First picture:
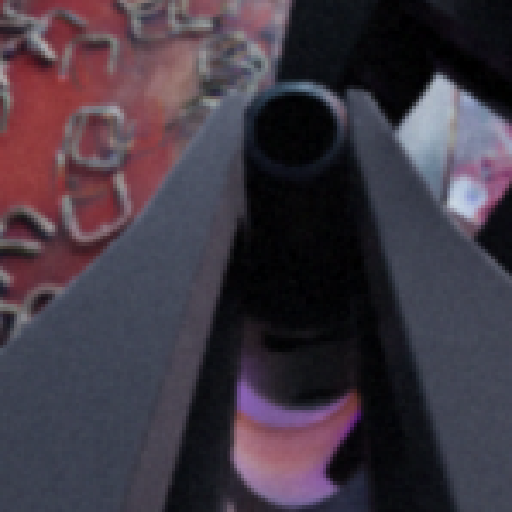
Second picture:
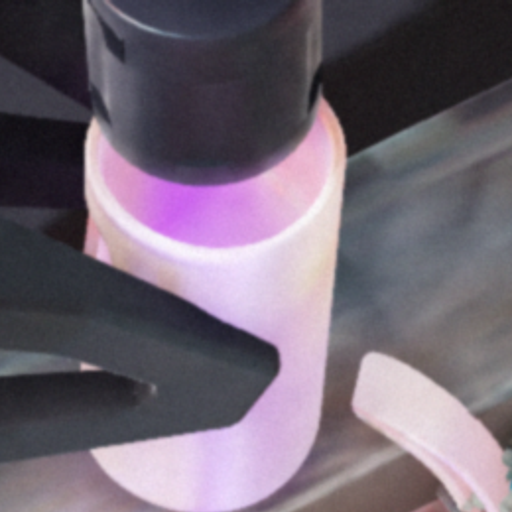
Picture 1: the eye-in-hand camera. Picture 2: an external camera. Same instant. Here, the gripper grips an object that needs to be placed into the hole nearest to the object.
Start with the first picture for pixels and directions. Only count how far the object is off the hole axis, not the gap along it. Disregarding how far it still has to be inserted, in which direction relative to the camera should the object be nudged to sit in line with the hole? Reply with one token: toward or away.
away
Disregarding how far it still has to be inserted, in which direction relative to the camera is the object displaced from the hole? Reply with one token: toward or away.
toward
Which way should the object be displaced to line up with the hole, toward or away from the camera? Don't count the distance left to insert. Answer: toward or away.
away
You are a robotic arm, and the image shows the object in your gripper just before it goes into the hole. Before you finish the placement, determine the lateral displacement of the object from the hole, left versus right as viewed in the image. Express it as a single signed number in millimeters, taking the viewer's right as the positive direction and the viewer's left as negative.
+2.5 mm
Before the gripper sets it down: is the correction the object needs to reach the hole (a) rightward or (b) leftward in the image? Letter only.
b
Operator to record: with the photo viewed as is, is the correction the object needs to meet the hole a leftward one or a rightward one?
Leftward
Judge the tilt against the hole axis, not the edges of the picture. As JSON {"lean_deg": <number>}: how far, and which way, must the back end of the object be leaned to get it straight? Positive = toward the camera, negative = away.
{"lean_deg": 4}
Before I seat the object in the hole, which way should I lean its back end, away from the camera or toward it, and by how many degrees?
Toward the camera, by 4 degrees.
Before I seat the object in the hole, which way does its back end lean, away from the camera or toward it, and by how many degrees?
Away from the camera, by 4 degrees.
